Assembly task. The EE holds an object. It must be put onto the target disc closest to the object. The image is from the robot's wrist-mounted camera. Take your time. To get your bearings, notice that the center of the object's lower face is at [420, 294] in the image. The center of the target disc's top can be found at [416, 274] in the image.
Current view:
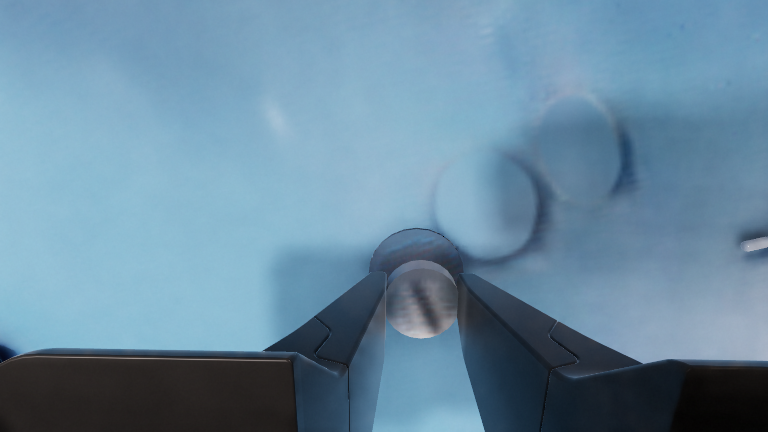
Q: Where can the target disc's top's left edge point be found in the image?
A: [369, 280]

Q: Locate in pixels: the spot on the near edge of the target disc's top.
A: [409, 229]

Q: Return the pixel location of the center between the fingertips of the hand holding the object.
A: [415, 291]

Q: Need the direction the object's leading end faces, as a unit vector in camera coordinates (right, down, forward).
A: [0.01, -0.26, 0.97]

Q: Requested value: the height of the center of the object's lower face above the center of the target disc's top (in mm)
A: 17.4 mm

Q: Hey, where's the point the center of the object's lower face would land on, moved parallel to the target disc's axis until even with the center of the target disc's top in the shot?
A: [416, 268]

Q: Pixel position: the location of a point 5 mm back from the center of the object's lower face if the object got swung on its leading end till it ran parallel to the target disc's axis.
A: [421, 302]

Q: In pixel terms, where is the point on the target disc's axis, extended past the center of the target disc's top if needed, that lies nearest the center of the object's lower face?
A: [419, 300]

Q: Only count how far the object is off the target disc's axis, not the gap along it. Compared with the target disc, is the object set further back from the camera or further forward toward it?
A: Further forward

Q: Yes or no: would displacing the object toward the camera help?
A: No
